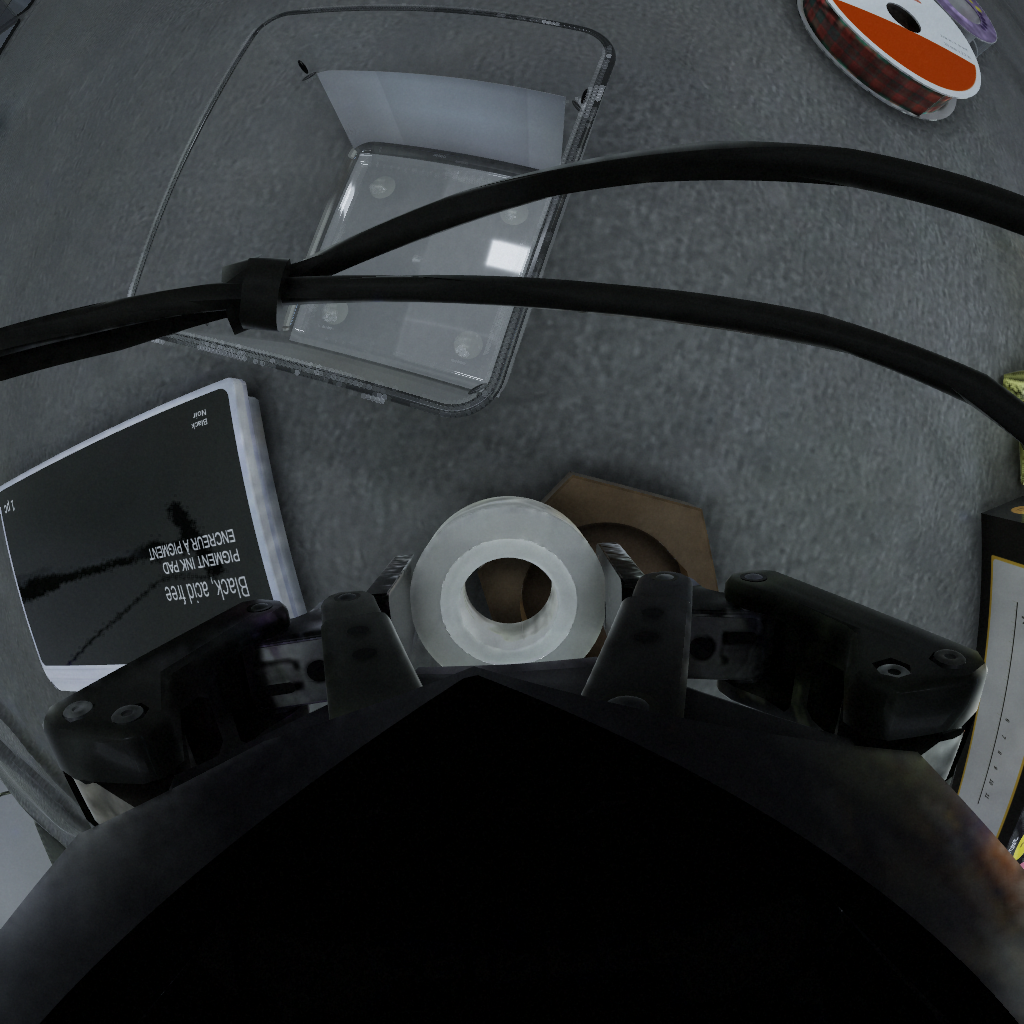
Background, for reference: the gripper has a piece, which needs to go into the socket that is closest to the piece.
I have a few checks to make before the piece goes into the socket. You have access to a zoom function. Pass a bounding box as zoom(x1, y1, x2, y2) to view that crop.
zoom(210, 330, 790, 910)
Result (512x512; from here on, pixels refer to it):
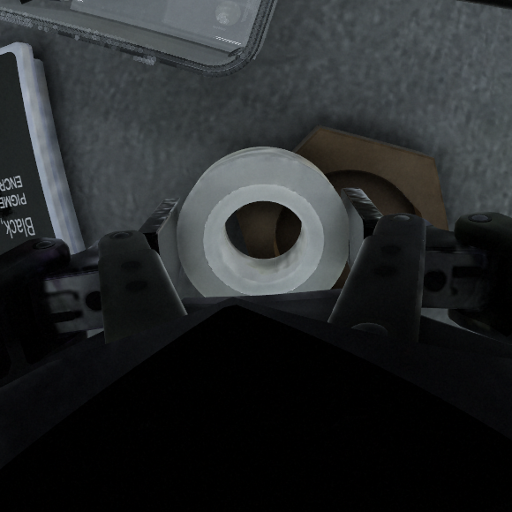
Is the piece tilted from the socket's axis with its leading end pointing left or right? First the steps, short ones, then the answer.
Leading end at (266,223)
10 mm back along its center line: (266,232)
If it were straight, that would be at (264,231)
The difference has a component of 2.6 px right
At about 3.1 px/mm, that's 2.6 / 3.1 = 0.8 mm
Its back end leans asin(0.8 / 10) = 5° that way, so its leading end points left
Answer: Left
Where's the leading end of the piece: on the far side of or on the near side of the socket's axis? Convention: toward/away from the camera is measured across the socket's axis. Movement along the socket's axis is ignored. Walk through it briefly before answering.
Leading end at (266,223), socket at (350,242)
Gap along the axis ≈ 8.2 mm
Pushed straight in, it lands at (268,216)
Its miss has a component of 31.4 px to the near side
Scale that way ≈ 2.63 px/mm
Offset = 31.4 / 2.63 = 11.9 mm
Answer: Near side
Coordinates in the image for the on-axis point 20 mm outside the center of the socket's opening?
(356,261)
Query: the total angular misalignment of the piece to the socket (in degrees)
5
